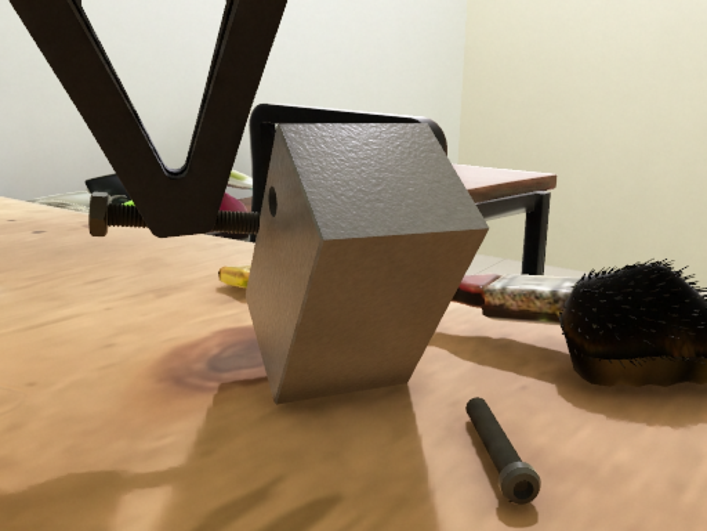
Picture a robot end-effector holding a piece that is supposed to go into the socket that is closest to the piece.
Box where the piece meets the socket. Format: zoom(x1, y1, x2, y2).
zoom(170, 130, 310, 270)
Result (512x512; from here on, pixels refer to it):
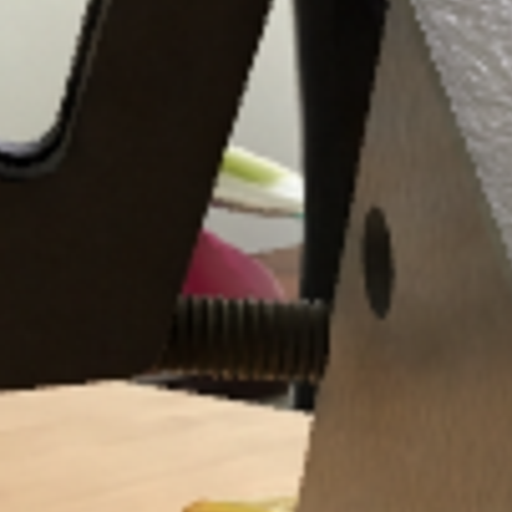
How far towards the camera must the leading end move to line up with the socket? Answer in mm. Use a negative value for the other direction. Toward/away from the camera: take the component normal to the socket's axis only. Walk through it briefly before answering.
Leading end at (324, 343), socket at (377, 262)
Gap along the axis ≈ 2.6 mm
Pushed straight in, it lands at (359, 340)
Its miss has a component of 23.0 px farther from the camera
Scale that way ≈ 3.77 px/mm
Offset = 23.0 / 3.77 = 6.1 mm
=> 6.1
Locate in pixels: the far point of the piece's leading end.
(318, 343)
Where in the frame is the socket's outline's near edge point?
(393, 260)
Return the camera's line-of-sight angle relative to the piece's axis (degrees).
82°
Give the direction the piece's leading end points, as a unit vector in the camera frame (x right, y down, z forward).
[0.96, 0.04, 0.28]
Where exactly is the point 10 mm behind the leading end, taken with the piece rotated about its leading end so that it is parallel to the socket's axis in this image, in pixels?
(184, 351)
